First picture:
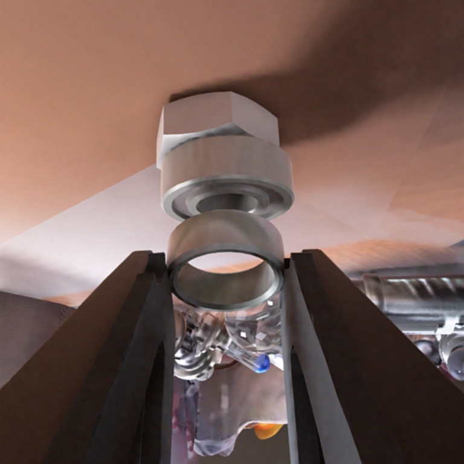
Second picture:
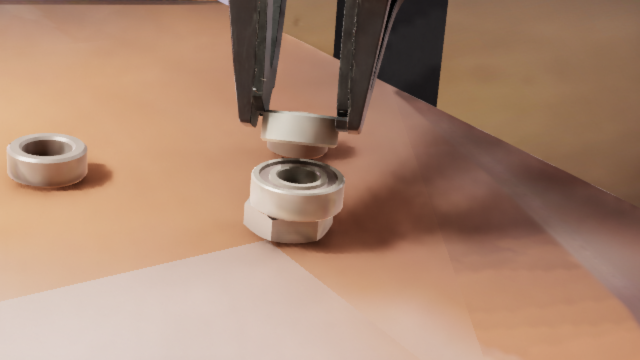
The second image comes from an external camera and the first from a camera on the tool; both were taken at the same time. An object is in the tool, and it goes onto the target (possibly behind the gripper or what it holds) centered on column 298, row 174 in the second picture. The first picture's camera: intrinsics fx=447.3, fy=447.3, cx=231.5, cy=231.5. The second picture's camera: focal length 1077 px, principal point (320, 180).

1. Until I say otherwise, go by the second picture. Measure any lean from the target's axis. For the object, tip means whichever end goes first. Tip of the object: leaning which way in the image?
Left
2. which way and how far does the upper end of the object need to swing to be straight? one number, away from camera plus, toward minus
-20°
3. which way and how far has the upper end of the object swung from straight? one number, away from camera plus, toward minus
+20°
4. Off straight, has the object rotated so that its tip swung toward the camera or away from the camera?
Toward the camera
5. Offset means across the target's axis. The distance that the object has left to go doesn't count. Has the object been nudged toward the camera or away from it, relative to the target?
Away from it
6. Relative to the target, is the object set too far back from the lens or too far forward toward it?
Too far back from the lens, 1 mm.
